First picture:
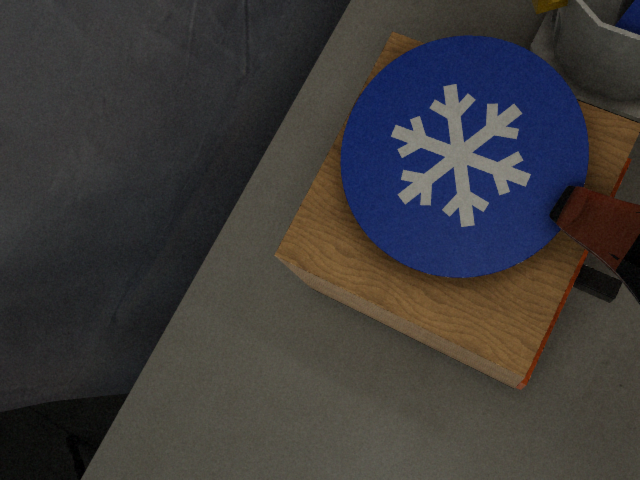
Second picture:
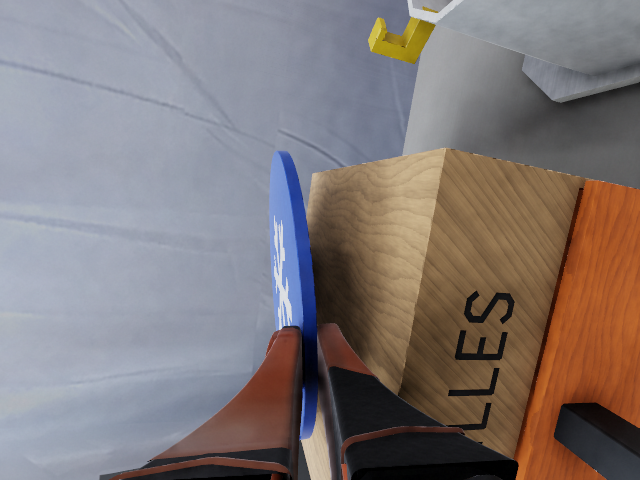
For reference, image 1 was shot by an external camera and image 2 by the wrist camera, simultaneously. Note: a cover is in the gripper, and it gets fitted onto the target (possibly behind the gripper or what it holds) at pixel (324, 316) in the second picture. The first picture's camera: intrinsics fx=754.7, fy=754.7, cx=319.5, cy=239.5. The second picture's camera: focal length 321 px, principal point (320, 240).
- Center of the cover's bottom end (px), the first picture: (459, 156)
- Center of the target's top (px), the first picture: (453, 191)
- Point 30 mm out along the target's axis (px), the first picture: (452, 176)
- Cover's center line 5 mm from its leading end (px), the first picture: (458, 154)
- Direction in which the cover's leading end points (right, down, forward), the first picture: [0.29, 0.09, 0.95]
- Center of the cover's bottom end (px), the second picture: (289, 286)
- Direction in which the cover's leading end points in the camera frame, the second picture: [0.97, -0.06, 0.22]
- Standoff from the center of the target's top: 22 mm
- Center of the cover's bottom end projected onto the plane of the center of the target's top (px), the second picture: (327, 289)
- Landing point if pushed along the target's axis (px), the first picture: (460, 168)
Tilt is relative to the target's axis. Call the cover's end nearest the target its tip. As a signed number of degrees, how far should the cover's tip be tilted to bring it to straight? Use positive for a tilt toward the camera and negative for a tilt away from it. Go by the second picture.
-4°
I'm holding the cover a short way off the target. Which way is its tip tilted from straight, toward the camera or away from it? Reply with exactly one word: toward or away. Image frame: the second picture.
toward
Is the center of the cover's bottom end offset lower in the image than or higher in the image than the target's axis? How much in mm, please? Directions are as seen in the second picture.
Higher, 16 mm
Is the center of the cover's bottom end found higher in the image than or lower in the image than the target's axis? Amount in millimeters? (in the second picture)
Higher, 16 mm
